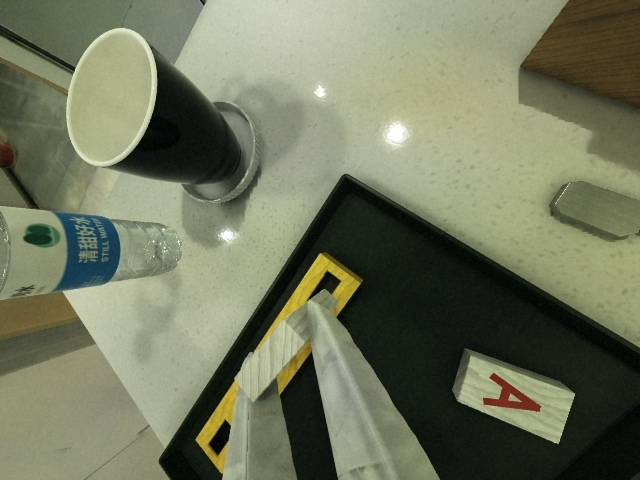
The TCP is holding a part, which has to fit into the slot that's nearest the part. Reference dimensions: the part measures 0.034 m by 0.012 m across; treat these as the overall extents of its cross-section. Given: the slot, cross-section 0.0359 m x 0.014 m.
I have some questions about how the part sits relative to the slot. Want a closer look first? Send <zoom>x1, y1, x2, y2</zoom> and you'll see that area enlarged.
<zoom>230, 260, 370, 400</zoom>
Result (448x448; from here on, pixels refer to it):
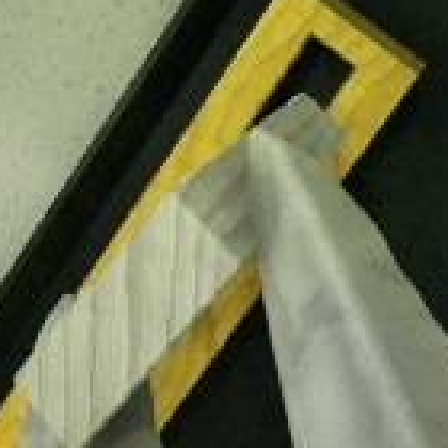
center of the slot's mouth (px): (293, 107)

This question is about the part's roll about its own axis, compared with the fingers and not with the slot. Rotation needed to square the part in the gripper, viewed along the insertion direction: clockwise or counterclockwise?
Clockwise

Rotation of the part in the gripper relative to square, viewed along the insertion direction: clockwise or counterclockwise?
Counterclockwise

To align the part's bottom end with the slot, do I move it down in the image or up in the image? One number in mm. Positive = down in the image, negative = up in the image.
-4.2

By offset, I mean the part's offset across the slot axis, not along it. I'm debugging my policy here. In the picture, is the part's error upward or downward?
Downward
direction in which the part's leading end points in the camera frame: [0.30, 0.02, 0.95]
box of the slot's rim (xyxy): [234, 32, 356, 181]
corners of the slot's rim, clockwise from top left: (310, 32), (356, 67), (276, 181), (234, 144)
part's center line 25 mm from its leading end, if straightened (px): (222, 223)

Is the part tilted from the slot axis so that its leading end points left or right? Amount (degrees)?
0 degrees
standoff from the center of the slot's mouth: 37.0 mm
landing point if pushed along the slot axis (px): (320, 126)

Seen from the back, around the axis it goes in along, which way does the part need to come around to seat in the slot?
Counterclockwise
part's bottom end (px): (273, 173)
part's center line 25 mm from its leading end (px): (223, 223)

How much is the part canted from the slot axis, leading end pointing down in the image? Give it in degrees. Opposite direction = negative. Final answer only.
0
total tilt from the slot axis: 0 degrees
